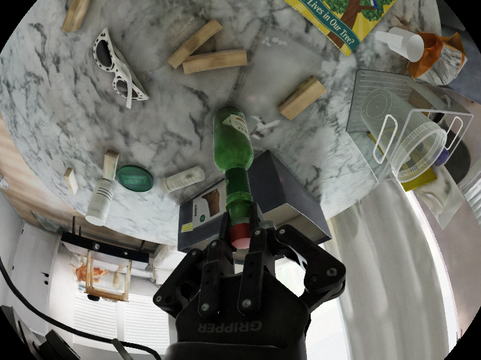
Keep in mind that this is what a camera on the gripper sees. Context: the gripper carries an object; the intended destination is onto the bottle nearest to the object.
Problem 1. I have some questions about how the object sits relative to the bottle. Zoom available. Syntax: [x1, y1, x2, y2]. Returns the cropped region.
[210, 180, 310, 280]
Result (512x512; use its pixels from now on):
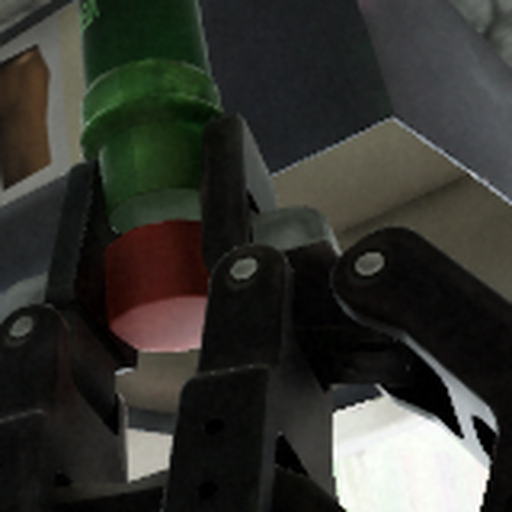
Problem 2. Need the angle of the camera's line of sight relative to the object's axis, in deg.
62 degrees
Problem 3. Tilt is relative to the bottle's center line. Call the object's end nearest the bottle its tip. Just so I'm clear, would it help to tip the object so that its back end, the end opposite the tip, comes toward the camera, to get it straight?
No
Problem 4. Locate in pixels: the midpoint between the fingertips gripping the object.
[172, 172]
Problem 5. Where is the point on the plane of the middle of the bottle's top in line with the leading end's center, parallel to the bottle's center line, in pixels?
[166, 216]
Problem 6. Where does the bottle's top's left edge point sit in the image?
[107, 222]
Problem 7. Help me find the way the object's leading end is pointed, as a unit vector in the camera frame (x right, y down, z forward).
[-0.09, -0.72, 0.69]
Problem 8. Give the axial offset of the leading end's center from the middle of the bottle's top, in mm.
7.0 mm
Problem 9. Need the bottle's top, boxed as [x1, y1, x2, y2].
[107, 188, 221, 239]
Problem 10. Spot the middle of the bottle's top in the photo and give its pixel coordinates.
[164, 215]
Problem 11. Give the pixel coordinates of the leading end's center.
[171, 251]
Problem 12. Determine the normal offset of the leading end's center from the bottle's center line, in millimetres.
0.8 mm
